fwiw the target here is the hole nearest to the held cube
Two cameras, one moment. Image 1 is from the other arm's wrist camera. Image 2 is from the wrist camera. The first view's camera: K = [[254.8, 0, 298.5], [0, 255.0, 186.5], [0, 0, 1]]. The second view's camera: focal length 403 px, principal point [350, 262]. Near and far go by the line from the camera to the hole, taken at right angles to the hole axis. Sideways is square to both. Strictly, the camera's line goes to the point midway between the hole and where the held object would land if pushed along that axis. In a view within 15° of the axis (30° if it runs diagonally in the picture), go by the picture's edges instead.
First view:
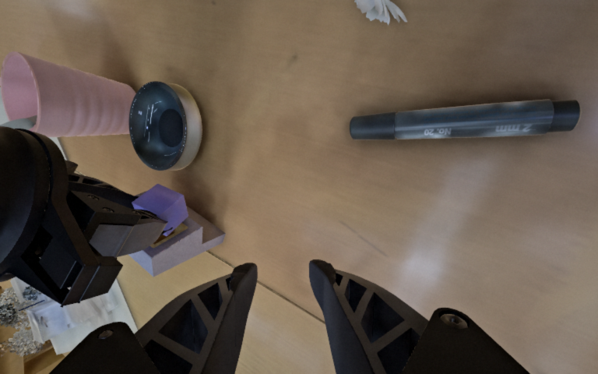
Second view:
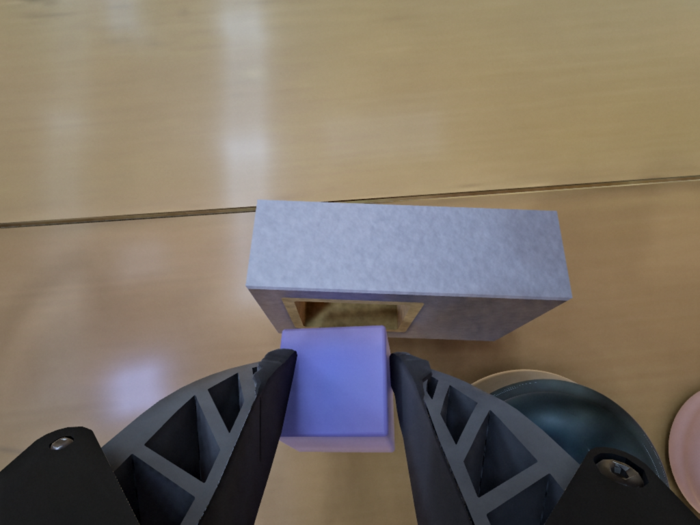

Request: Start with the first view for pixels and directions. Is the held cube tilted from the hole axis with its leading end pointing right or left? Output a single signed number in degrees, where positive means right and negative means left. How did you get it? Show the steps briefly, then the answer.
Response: Leading end at [165, 219]
20 mm back along its center line: [160, 205]
If it were straight, that would be at [164, 203]
The difference has a component of 4.0 px left
At about 1.28 px/mm, that's 4.0 / 1.28 = 3.1 mm
Its back end leans asin(3.1 / 20) = 9° that way, so its leading end points right
So: 9
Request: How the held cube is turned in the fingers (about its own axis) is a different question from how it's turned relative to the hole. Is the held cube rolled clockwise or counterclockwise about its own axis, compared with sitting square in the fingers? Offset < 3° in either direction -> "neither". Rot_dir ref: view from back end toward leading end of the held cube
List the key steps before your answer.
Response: Across its leading end, its midline runs from [153, 230] to [176, 210]
Square in the fingers, that would run from [151, 229] to [178, 211]
So it's rolled about 10° counterclockwise
So: counterclockwise
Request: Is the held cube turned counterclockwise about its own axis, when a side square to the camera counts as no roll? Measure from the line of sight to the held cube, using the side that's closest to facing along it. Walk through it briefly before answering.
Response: Across its leading end, its midline runs from [153, 230] to [176, 210]
Square to the camera, that would run from [148, 225] to [181, 214]
So it's rolled about 34° counterclockwise
So: yes
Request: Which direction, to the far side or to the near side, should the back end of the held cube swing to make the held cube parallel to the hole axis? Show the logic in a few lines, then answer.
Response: If it were straight, the held cube would be seen about 48° from end-on
It's seen about 43° from end-on
Its back end leans 48 - 43 = 5° to the near side, so its leading end points to the far side
So: far side
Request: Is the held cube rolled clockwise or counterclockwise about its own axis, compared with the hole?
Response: counterclockwise
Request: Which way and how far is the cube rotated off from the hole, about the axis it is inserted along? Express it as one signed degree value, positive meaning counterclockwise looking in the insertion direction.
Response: +10°
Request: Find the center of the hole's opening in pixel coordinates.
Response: [158, 226]
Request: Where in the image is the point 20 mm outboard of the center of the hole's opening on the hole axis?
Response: [157, 210]
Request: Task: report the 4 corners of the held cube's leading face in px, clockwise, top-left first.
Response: [140, 224], [164, 204], [189, 216], [166, 237]
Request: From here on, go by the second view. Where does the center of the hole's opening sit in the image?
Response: [351, 317]
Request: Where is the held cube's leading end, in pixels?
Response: [341, 344]
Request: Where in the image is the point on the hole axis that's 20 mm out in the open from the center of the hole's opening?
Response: [349, 385]
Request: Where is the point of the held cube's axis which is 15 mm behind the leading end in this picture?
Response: [339, 393]
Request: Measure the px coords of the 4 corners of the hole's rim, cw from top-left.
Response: [293, 301], [411, 305], [397, 329], [303, 326]
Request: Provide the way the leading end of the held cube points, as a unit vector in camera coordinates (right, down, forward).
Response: [0.02, -0.84, 0.54]
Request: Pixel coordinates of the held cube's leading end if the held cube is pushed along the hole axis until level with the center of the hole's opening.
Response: [342, 321]
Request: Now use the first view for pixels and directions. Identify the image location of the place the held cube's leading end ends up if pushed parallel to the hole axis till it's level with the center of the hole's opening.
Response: [165, 225]
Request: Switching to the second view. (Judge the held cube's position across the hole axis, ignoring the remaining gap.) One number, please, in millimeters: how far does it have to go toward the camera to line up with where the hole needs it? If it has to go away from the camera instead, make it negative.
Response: +5.5 mm
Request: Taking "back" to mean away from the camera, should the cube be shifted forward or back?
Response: forward
